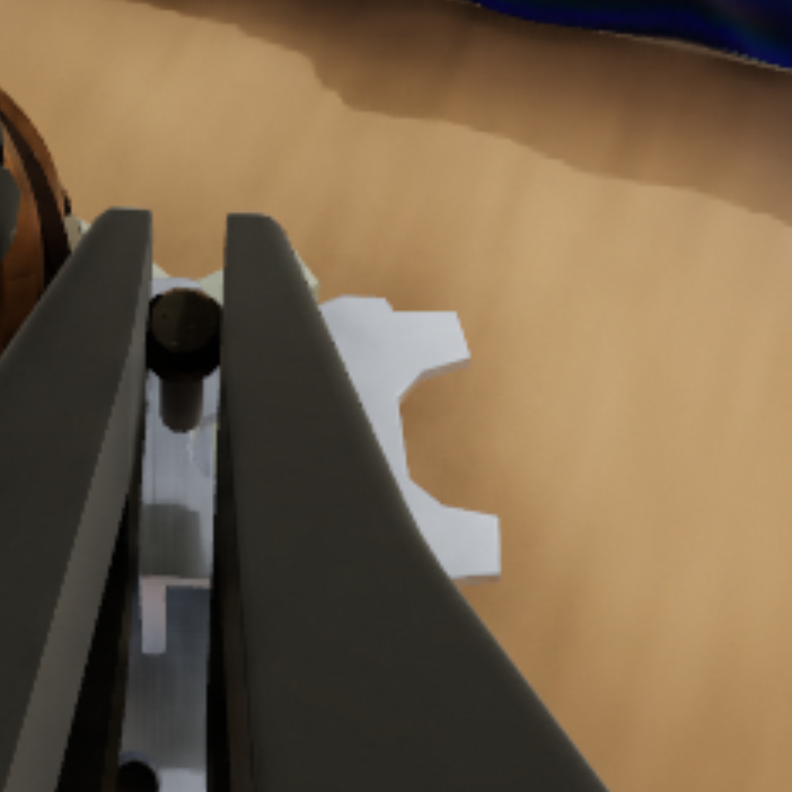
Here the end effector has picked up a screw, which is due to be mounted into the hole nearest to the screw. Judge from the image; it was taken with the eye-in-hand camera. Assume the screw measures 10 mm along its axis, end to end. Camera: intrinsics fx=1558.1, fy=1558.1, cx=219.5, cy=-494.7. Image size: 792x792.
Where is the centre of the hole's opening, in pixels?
(222, 445)
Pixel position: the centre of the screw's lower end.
(181, 415)
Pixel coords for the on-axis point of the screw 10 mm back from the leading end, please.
(183, 319)
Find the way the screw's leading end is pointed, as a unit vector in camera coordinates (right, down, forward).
[-0.02, 0.87, 0.50]
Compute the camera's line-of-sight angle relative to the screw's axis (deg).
30°
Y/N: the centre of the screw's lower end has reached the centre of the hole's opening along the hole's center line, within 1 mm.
no
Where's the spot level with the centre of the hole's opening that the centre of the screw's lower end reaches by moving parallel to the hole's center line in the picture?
(182, 470)
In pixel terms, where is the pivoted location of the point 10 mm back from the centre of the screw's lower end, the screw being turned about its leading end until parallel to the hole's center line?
(180, 335)
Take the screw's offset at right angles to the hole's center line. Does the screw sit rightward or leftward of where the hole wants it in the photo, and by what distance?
Leftward, 2.7 mm
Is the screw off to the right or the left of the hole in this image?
The left
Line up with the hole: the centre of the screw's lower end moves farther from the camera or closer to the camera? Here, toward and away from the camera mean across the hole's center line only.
farther
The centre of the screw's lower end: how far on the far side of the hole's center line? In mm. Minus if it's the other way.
-1.5
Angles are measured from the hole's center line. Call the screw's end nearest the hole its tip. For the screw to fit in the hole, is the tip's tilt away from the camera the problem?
No
